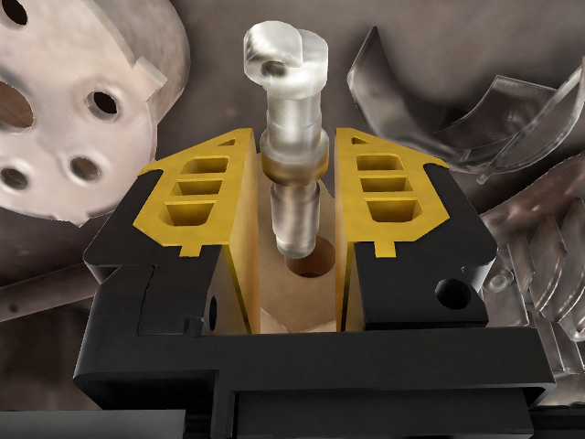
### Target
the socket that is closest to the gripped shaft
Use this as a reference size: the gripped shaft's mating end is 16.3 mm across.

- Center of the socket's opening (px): (310, 255)
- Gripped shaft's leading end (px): (296, 244)
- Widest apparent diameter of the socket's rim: 52 px
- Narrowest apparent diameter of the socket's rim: 43 px
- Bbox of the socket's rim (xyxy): [284, 234, 336, 278]
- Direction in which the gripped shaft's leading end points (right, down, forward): [0.01, 0.64, 0.77]
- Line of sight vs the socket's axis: 35°
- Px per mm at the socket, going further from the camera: 2.3
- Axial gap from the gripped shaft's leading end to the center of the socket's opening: 3 mm
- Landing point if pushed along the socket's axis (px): (296, 248)
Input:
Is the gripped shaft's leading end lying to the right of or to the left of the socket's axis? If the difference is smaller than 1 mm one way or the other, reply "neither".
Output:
Left
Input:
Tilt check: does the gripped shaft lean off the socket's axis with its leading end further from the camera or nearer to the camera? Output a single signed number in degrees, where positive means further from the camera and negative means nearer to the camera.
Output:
0
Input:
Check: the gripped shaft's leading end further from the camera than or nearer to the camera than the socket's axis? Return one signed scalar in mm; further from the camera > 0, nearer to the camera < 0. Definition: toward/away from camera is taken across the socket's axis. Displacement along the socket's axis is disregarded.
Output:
+3
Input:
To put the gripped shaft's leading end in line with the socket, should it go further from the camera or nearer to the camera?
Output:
Nearer
